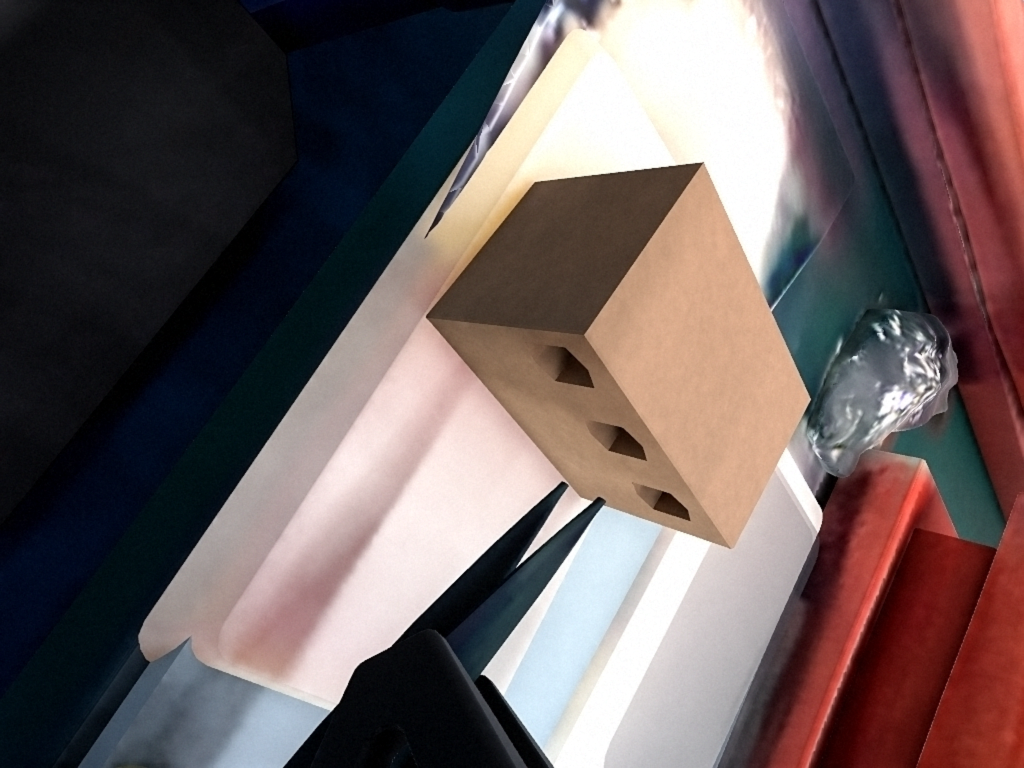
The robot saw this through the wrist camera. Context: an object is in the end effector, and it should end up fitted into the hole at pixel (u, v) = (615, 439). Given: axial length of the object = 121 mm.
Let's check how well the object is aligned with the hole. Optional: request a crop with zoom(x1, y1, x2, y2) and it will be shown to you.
zoom(340, 300, 790, 750)
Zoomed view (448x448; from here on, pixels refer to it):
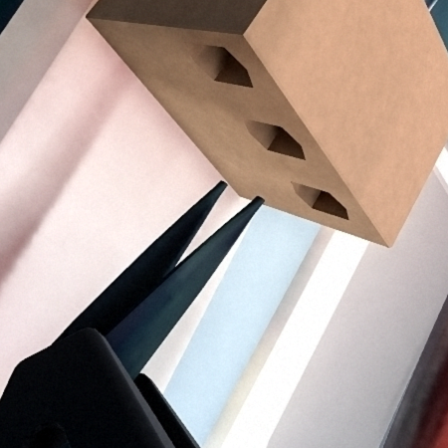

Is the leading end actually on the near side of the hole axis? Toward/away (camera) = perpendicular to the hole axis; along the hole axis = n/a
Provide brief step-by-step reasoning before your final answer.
Leading end at (242, 189), hole at (274, 139)
Gap along the axis ≈ 14.8 mm
Pushed straight in, it lands at (283, 124)
Its miss has a component of 17.8 px to the near side
Scale that way ≈ 1.96 px/mm
Offset = 17.8 / 1.96 = 9.1 mm
So: yes

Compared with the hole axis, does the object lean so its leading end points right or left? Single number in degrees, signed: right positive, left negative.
+8
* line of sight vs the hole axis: 69°
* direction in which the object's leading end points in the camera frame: [0.66, -0.68, 0.32]
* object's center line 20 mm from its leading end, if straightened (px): (181, 286)
